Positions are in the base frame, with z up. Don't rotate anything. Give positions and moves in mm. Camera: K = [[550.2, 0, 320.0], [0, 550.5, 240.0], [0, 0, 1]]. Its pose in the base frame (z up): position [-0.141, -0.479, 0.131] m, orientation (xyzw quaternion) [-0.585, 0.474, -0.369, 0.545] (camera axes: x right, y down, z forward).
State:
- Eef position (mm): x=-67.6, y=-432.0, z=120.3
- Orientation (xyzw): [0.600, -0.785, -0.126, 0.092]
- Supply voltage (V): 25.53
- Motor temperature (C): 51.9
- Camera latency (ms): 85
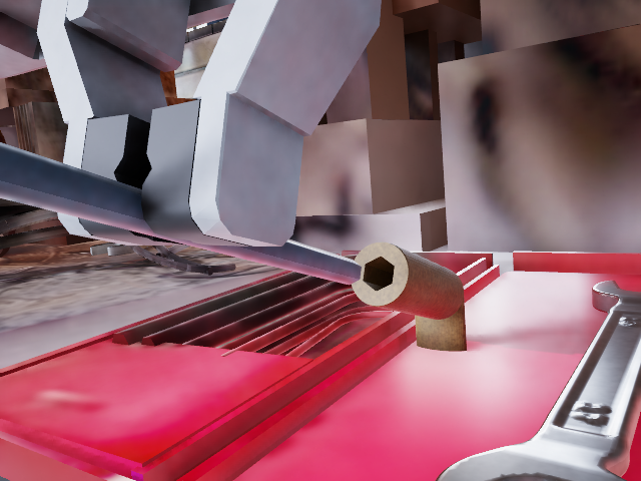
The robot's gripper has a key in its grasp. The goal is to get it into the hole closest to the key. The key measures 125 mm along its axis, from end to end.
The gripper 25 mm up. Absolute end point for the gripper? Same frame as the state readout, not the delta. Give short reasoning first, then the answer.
Now at x=-67.6, y=-432.0, z=120.3
Move by x=0.0, y=0.0, z=25.0
x: -67.6 + 0.0 = -67.6
y: -432.0 + 0.0 = -432.0
z: 120.3 + 25.0 = 145.3
=> x=-67.6, y=-432.0, z=145.3
